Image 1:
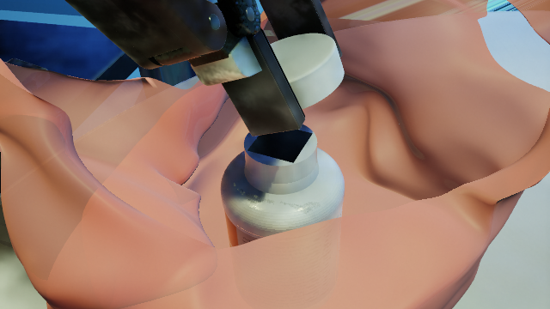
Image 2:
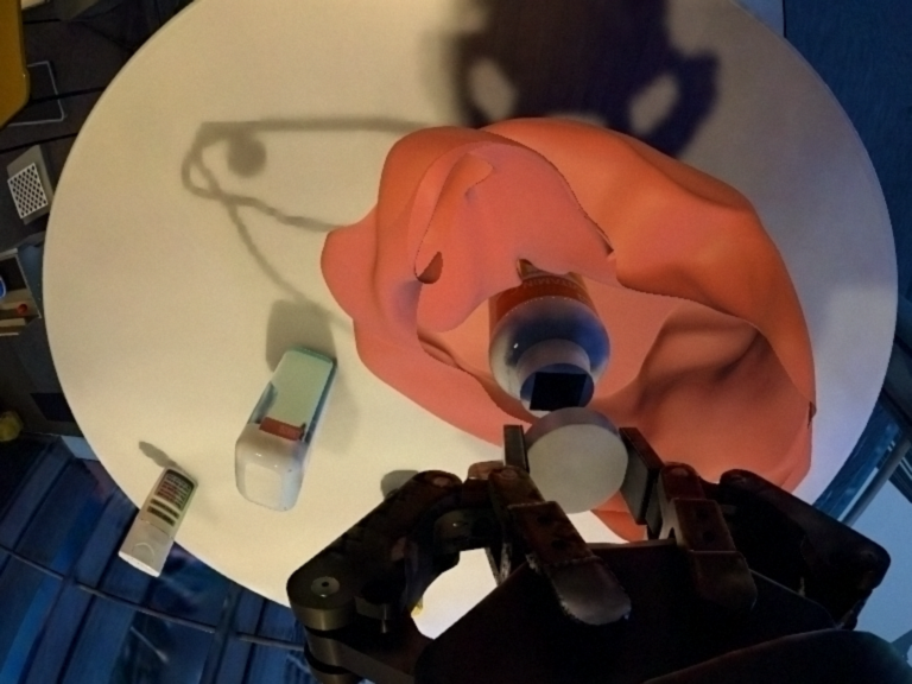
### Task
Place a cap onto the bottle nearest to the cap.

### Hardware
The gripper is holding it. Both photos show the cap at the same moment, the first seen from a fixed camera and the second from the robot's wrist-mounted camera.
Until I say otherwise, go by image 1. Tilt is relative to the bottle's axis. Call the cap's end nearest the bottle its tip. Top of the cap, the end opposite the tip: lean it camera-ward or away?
Camera-ward
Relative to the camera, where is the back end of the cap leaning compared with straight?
Away from the camera
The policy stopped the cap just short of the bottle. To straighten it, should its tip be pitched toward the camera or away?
Its tip should be pitched away from the camera.
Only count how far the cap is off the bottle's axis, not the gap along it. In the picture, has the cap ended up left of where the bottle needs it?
No
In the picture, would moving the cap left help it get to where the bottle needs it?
Yes
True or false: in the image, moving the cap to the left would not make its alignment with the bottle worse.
True
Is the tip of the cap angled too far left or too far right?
Too far right
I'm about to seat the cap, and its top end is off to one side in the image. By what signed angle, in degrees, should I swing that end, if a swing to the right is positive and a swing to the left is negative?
17°
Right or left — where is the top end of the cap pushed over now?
It is pushed over to the left.
